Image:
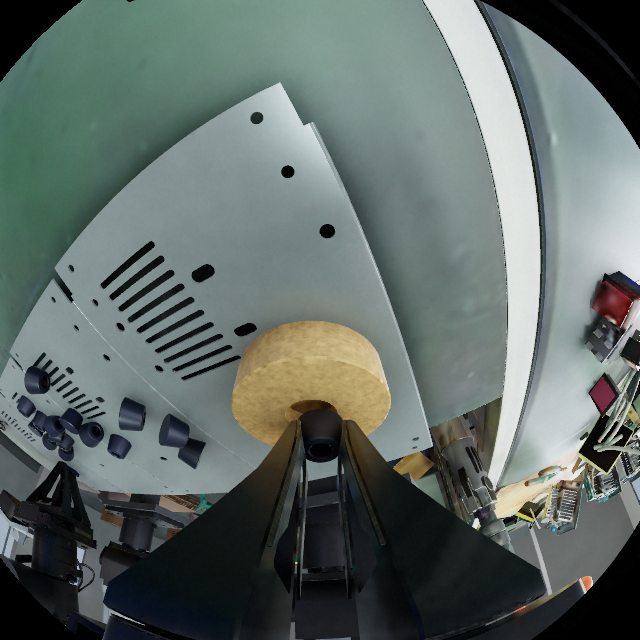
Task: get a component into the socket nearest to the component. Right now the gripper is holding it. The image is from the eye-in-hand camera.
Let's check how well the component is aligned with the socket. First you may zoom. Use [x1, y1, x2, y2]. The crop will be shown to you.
[280, 360, 410, 490]
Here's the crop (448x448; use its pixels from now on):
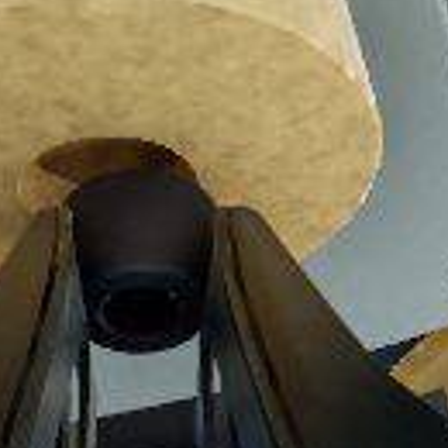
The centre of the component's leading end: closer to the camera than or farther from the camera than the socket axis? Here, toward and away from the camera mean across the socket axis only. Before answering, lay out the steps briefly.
Leading end at [137, 227], socket at [108, 191]
Gap along the axis ≈ 3.1 mm
Pushed straight in, it lands at [136, 205]
Its miss has a component of 15.1 px farther from the camera
Scale that way ≈ 5.04 px/mm
Offset = 15.1 / 5.04 = 3.0 mm
Final answer: farther
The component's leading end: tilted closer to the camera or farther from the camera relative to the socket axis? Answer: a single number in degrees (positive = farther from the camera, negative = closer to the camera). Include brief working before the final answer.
If it were straight, the component would be seen about 57° from end-on
It's seen about 45° from end-on
Its tail end leans 57 - 45 = 12° closer to the camera, so its leading end points farther from the camera
Final answer: 12
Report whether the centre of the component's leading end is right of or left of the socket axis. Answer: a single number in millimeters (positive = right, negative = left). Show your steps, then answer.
Leading end at [137, 227], socket at [108, 191]
Gap along the axis ≈ 3.1 mm
Pushed straight in, it lands at [136, 205]
Its miss has a component of 27.2 px right
Scale that way ≈ 9.12 px/mm
Offset = 27.2 / 9.12 = 3.0 mm
Final answer: 3.0
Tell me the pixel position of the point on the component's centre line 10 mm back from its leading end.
[140, 295]
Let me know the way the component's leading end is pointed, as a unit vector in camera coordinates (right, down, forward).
[-0.03, -0.38, 0.92]
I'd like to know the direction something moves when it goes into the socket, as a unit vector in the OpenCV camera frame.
[-0.05, -0.58, 0.82]
